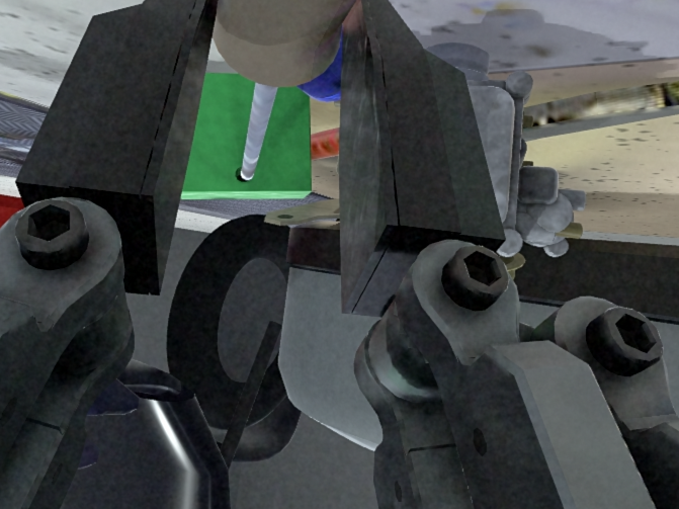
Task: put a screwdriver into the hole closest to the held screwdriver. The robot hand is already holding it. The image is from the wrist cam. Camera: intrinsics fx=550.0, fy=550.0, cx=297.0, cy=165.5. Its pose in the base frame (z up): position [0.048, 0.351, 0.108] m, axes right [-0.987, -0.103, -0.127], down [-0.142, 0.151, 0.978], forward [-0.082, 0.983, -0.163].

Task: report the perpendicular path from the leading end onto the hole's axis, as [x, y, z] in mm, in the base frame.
[1.6, 0.0, 0.1]

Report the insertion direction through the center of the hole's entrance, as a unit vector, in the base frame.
[0.00, 1.00, 0.00]

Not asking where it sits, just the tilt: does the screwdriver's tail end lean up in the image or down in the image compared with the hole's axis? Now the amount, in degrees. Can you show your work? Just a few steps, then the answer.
Leading end at (247, 174)
50 mm back along its center line: (256, 146)
If it were straight, that would be at (249, 154)
The difference has a component of 8.4 px up in the image
At about 2.84 px/mm, that's 8.4 / 2.84 = 3.0 mm
Its tail end leans asin(3.0 / 50) = 3° that way, so its leading end points down in the image
Final answer: up, 3°

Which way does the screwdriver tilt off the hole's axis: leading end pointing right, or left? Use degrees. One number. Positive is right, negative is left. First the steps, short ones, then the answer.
Leading end at (247, 174)
50 mm back along its center line: (256, 146)
If it were straight, that would be at (249, 154)
The difference has a component of 7.2 px right
At about 2.9 px/mm, that's 7.2 / 2.9 = 2.5 mm
Its tail end leans asin(2.5 / 50) = 3° that way, so its leading end points left
Final answer: -3

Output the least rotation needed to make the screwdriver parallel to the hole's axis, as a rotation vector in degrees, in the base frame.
[-4, 0, 2]

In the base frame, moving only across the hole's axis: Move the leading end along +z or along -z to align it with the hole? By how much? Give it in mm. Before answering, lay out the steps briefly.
Move right ≈ -1.6 mm, along [-0.99, 0.00, -0.13]
Move down in the image ≈ -0.1 mm, along [-0.13, 0.00, 0.99]
z: -1.6 × -0.13 + -0.1 × 0.99 = 0.1 mm
Final answer: +z, 0.1 mm

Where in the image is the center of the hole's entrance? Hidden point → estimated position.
(243, 174)

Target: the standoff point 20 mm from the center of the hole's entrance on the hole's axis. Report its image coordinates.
(243, 167)

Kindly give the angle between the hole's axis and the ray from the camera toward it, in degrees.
8°

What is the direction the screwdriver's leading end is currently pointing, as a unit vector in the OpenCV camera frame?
[-0.15, 0.21, 0.97]

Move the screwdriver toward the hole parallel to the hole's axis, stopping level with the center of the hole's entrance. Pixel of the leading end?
(247, 174)
